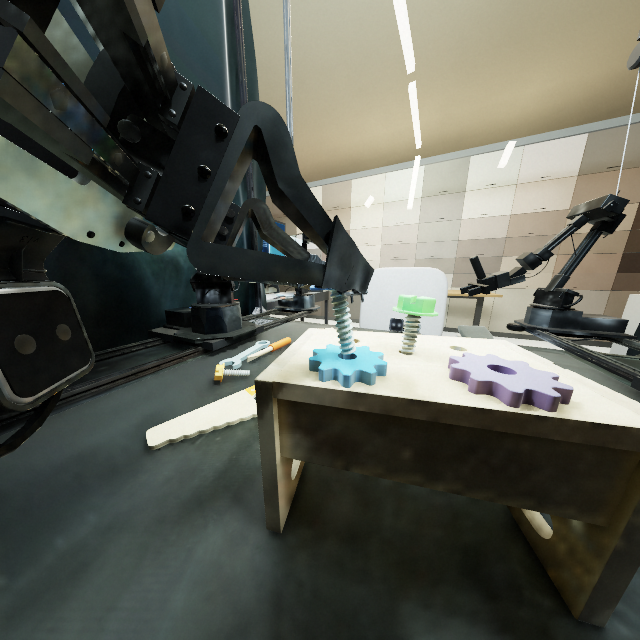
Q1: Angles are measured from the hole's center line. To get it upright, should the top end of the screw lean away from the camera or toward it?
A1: away
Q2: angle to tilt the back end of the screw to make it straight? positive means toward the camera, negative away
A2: -4.3°
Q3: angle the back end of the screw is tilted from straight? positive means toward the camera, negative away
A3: +4.3°
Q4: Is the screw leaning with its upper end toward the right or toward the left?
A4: Its upper end is leaning toward the left.
